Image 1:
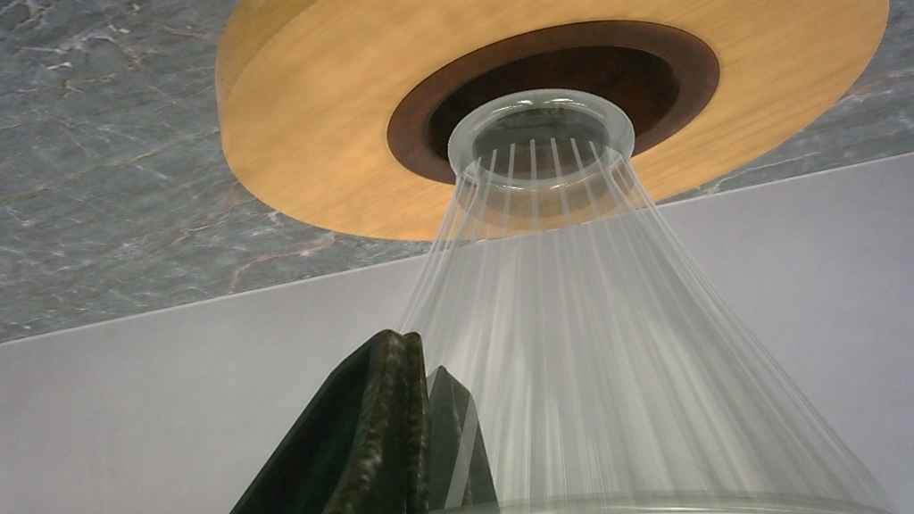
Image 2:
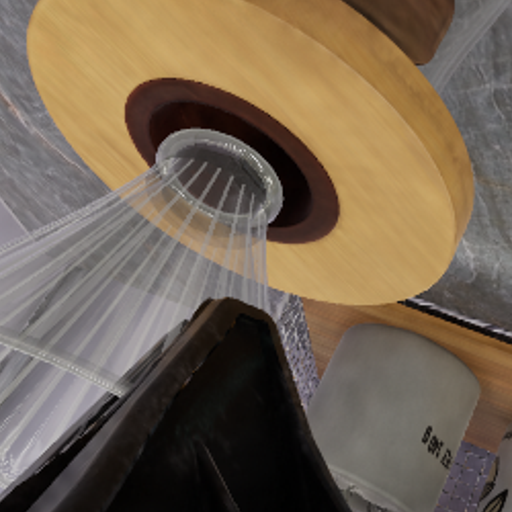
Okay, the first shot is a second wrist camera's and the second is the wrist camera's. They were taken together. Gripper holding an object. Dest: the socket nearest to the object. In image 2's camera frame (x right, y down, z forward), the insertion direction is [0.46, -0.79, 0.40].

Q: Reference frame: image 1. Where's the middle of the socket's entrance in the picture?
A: (553, 116)
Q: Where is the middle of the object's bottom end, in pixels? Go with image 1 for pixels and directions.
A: (540, 140)
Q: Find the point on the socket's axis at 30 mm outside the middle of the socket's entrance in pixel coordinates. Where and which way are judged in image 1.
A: (586, 267)
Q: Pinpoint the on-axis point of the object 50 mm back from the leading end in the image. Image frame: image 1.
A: (564, 402)
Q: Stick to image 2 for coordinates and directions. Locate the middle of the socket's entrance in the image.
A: (228, 169)
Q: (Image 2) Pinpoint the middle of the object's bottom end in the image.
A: (220, 177)
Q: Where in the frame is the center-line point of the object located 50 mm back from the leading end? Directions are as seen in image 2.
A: (132, 341)
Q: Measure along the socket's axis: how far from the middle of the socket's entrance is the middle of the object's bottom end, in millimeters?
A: 5.1 mm
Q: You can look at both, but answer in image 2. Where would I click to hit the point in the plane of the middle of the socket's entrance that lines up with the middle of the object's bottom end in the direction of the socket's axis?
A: (230, 162)
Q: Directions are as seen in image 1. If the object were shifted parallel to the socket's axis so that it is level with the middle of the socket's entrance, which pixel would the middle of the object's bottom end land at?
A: (534, 116)
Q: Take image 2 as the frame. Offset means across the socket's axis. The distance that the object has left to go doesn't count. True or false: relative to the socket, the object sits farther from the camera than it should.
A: False
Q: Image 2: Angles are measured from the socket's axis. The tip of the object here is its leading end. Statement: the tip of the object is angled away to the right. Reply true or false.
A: false
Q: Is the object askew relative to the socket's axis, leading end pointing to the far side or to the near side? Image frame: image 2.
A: far side
